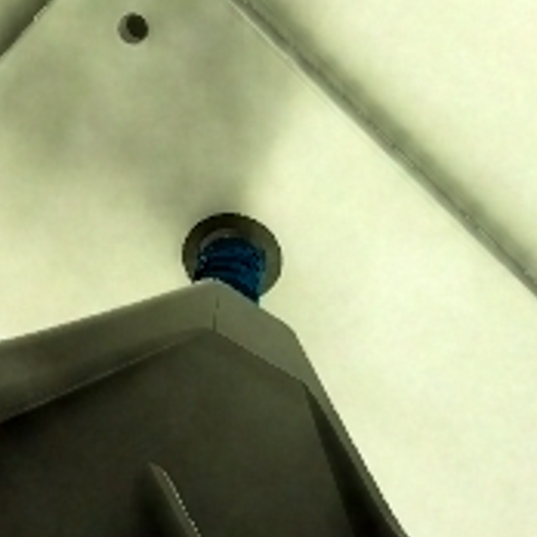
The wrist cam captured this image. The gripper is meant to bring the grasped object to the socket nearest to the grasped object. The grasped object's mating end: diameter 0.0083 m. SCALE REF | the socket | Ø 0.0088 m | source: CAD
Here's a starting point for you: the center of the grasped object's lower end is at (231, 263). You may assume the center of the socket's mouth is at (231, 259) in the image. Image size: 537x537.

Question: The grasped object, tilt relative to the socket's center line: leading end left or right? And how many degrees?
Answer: 1.1 deg left

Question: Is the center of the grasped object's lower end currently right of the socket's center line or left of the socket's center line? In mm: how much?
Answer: 0.1 mm right
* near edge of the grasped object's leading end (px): (238, 236)
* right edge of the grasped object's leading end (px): (263, 271)
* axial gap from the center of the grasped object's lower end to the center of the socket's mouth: 1.3 mm
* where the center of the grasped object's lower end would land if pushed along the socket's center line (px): (232, 259)
